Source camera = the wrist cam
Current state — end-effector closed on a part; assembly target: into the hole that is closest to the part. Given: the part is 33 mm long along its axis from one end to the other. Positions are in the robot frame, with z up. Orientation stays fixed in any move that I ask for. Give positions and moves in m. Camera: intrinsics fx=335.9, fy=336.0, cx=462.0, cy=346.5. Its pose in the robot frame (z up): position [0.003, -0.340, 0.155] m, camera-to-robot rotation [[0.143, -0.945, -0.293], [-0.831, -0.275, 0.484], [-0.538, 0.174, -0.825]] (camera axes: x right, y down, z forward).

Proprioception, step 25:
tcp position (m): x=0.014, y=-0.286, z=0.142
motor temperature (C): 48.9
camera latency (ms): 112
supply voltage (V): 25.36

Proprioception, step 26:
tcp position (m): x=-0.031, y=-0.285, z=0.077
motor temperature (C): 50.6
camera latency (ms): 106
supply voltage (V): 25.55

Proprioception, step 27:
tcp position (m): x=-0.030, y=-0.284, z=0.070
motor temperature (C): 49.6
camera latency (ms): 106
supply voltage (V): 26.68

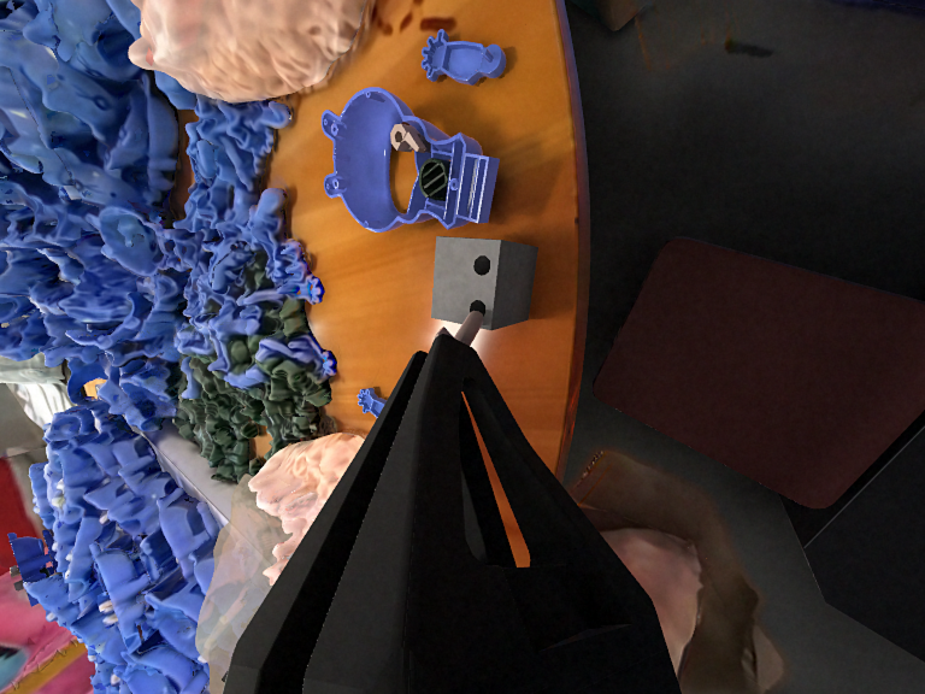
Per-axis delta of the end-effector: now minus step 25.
x=-0.044, y=0.002, z=-0.072
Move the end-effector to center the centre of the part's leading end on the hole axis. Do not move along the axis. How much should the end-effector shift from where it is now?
x=0.003, y=0.002, z=0.000
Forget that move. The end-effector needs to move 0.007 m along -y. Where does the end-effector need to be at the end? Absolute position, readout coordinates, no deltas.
x=-0.030, y=-0.291, z=0.070
